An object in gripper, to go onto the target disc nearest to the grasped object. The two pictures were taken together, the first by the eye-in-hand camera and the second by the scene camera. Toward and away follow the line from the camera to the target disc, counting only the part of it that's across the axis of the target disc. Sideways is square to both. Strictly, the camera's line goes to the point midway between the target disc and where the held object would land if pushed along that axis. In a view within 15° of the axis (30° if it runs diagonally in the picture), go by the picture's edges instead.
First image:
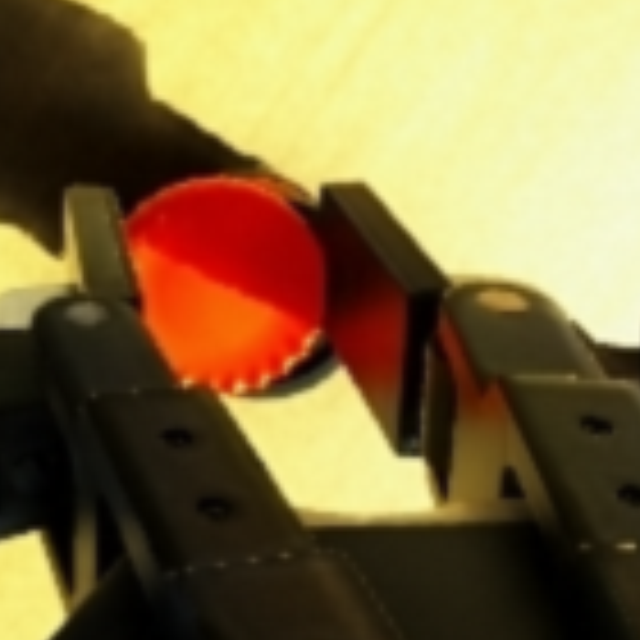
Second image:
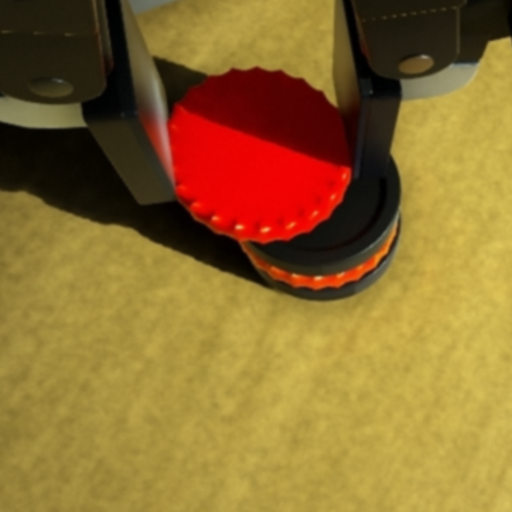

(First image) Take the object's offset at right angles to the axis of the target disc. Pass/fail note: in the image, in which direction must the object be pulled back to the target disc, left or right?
Right

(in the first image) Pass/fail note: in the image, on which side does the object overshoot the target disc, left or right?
Left

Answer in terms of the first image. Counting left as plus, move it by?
-5.6 mm

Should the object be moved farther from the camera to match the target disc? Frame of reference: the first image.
Yes

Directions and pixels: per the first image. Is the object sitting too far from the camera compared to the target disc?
No

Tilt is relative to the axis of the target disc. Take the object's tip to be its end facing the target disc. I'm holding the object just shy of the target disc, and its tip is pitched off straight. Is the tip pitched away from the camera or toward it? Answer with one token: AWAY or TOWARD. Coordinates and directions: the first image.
TOWARD

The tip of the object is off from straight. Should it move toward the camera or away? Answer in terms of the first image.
away

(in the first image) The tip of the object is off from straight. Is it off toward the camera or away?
toward
